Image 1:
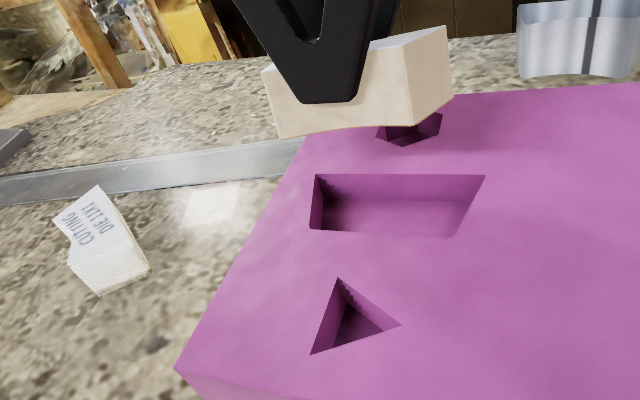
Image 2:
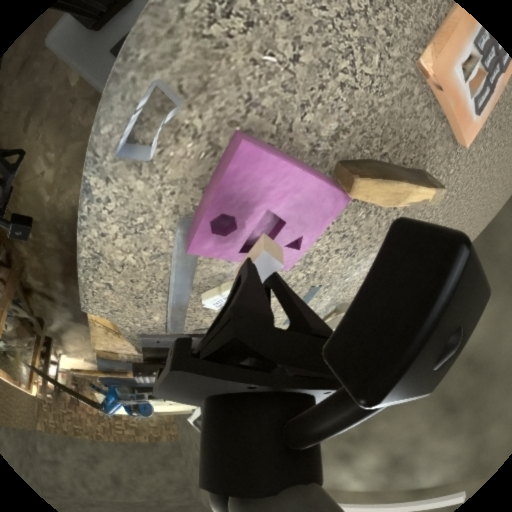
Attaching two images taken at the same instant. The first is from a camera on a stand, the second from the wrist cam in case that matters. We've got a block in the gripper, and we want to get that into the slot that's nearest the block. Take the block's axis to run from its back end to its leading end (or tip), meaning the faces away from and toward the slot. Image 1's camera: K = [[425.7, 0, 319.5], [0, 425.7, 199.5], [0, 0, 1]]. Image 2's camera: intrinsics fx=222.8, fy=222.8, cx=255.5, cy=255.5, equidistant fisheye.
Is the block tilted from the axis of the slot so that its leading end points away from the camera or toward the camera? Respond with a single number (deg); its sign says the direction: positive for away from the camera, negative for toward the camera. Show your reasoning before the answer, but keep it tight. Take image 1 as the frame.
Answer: If it were straight, the block would be seen about 59° from end-on
It's seen about 75° from end-on
Its back end leans 75 - 59 = 16° away from the camera, so its leading end points toward the camera
So: -16
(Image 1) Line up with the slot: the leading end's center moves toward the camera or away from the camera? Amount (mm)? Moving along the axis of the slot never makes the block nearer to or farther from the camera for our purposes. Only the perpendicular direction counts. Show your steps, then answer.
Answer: Image 1: leading end at (355, 120), slot at (385, 201)
Image 2: leading end at (259, 258), slot at (263, 235)
Let g be the gap along the axis, d the offset away from image 1's camera, and s the offset to the right in image 1
s ≈ -2.9 mm
In image 1 it looks 22.7 mm out along the axis: 0.74 g + 0.67 d + 0.01 s = 22.7
In image 2 it looks 15.4 mm out along the axis: 0.73 g - 0.29 d - 0.62 s = 15.4
Solving: g = 22.3 mm, d = 9.3 mm
So: 9.3 mm toward
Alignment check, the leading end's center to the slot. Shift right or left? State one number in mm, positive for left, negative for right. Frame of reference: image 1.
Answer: -2.9
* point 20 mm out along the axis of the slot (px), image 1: (372, 144)
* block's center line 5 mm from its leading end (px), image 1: (351, 102)
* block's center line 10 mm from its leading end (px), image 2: (259, 267)
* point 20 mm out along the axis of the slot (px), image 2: (270, 252)
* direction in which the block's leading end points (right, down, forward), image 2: [0.02, -0.71, 0.70]
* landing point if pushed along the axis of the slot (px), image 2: (252, 238)
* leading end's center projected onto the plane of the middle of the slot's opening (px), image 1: (370, 183)
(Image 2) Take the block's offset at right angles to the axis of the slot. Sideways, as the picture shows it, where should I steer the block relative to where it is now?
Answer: Further right
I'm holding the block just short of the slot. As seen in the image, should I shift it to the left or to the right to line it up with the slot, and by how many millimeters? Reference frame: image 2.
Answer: To the right, 9.7 mm
